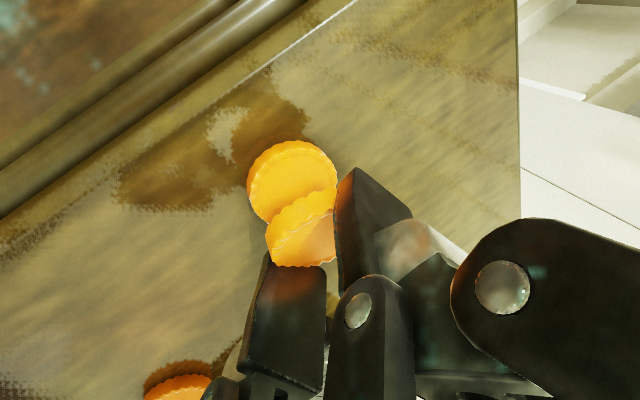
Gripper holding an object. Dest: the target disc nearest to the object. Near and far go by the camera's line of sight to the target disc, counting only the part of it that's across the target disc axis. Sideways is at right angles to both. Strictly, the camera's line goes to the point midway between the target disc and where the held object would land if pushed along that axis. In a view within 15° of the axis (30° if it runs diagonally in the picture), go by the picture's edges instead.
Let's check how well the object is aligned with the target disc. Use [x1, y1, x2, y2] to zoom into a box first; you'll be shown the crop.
[170, 100, 390, 320]
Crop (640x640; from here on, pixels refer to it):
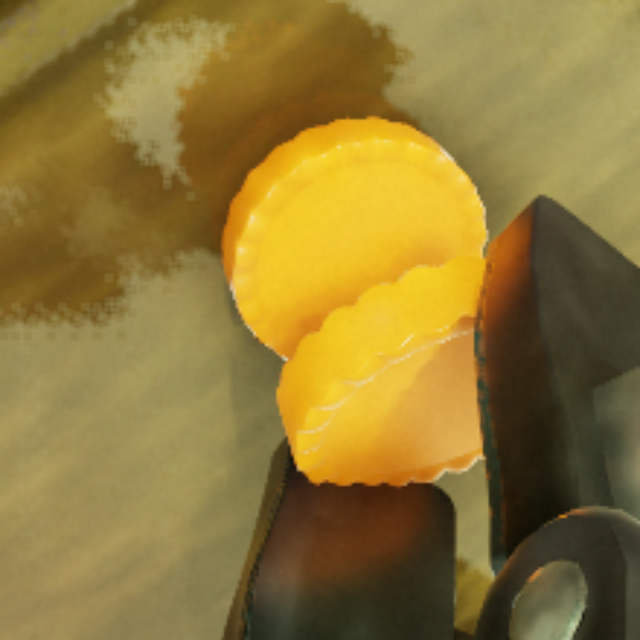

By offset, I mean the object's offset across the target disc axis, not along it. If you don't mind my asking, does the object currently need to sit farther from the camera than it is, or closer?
farther

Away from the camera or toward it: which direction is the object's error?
Toward the camera.

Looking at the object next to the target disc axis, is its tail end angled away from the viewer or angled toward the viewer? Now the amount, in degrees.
17.8° away

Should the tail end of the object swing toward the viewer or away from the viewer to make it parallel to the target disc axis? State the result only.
Toward
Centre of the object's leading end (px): (430, 353)
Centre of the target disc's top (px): (366, 263)
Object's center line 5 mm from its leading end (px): (447, 395)
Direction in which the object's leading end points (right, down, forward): [-0.35, -0.77, 0.53]
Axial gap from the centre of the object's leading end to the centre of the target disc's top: 20.6 mm
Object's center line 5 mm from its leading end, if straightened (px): (449, 383)
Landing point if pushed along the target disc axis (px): (365, 252)
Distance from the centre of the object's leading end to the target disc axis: 1.5 mm
